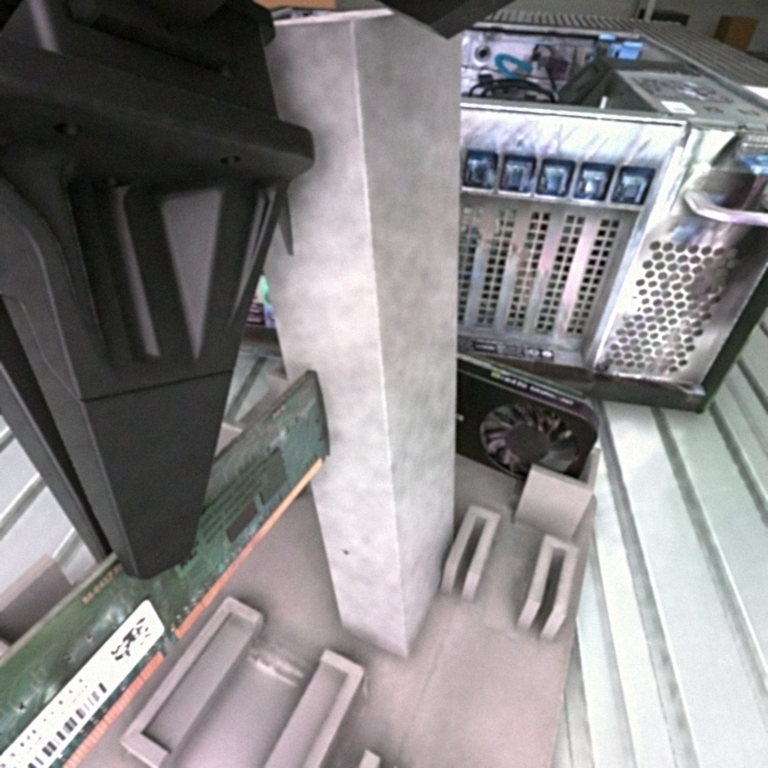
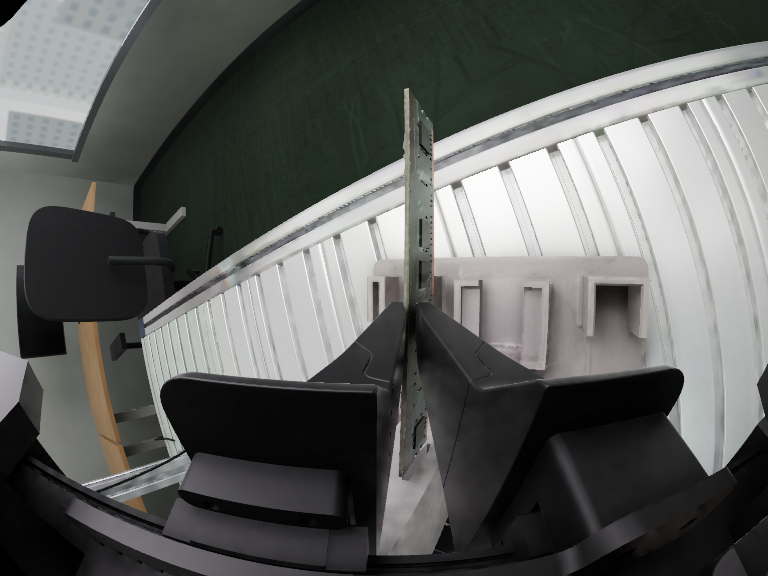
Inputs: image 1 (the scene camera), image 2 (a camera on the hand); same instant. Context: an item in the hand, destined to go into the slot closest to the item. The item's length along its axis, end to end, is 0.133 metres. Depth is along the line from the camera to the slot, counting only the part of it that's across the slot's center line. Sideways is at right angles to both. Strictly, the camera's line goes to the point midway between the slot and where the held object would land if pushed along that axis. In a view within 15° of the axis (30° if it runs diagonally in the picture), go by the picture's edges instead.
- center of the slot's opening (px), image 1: (320, 415)
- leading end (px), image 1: (318, 416)
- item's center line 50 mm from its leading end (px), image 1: (186, 559)
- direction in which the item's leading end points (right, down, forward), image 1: [0.45, -0.54, 0.71]
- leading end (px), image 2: (414, 456)
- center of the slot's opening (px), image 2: (418, 460)
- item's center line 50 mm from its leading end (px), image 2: (419, 333)
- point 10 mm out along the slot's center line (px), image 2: (419, 438)
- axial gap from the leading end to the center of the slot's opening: 2.5 mm
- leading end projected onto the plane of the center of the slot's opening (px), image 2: (414, 462)
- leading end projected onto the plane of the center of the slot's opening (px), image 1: (322, 411)
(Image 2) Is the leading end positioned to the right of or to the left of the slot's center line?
left
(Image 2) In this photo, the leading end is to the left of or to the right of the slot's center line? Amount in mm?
left, 1.5 mm
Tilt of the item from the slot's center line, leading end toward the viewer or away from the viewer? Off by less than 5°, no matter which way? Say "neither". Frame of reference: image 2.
neither
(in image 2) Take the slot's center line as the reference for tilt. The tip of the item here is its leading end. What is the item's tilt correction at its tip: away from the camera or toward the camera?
The tip needs 1.8° toward the camera.
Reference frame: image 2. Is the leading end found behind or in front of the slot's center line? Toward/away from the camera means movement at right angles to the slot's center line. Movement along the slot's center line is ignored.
in front
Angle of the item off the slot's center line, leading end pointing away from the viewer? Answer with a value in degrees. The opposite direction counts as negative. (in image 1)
0.6
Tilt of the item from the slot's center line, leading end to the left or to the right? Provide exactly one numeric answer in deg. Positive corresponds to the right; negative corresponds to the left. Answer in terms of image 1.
1.8
